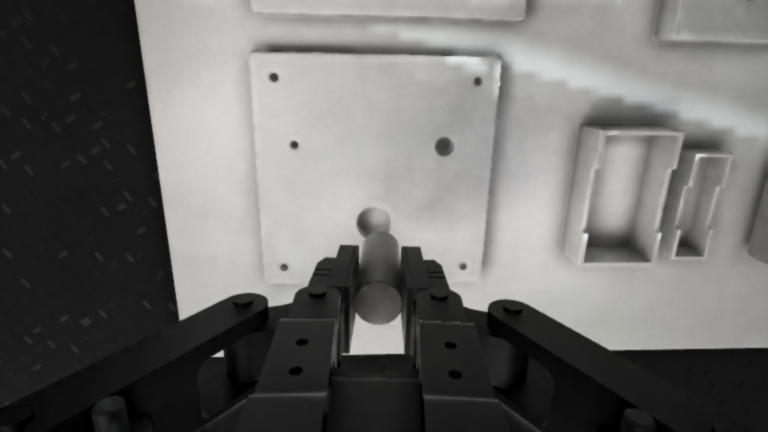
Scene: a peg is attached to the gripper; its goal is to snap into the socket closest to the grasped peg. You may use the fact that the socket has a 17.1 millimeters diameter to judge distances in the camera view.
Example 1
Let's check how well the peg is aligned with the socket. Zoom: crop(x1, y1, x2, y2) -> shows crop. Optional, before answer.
crop(310, 180, 460, 330)
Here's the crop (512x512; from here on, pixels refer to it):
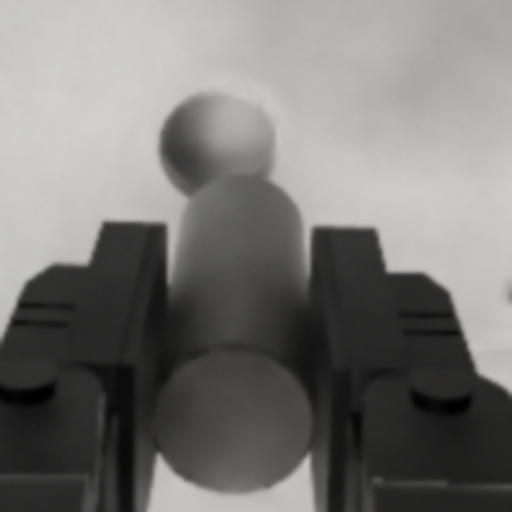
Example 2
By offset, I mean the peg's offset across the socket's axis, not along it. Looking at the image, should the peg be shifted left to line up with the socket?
Yes
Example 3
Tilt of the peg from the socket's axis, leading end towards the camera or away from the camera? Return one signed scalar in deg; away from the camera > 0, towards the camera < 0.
1
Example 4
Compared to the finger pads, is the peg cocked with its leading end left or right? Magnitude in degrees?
0°
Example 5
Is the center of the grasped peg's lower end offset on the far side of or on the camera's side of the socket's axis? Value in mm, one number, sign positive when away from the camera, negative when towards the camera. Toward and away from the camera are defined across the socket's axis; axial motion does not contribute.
3.1
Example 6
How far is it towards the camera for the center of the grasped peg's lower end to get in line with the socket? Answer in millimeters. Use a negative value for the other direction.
3.1
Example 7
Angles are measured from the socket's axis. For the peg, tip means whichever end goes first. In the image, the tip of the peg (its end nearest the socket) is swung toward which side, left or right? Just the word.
right
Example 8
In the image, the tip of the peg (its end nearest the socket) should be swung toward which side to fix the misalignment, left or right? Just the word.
left
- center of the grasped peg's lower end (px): [241, 233]
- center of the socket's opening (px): [219, 147]
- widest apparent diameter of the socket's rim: 120 px
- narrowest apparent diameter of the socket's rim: 112 px
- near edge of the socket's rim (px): [213, 90]
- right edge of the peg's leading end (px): [304, 227]
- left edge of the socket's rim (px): [159, 154]
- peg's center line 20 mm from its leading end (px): [238, 297]
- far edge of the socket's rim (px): [226, 203]
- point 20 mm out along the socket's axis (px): [224, 196]
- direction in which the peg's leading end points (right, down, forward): [0.01, -0.29, 0.96]
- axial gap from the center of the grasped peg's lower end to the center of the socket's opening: 25.5 mm
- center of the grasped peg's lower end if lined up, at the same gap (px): [226, 212]
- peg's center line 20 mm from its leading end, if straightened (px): [249, 299]
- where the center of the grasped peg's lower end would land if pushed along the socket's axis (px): [232, 166]
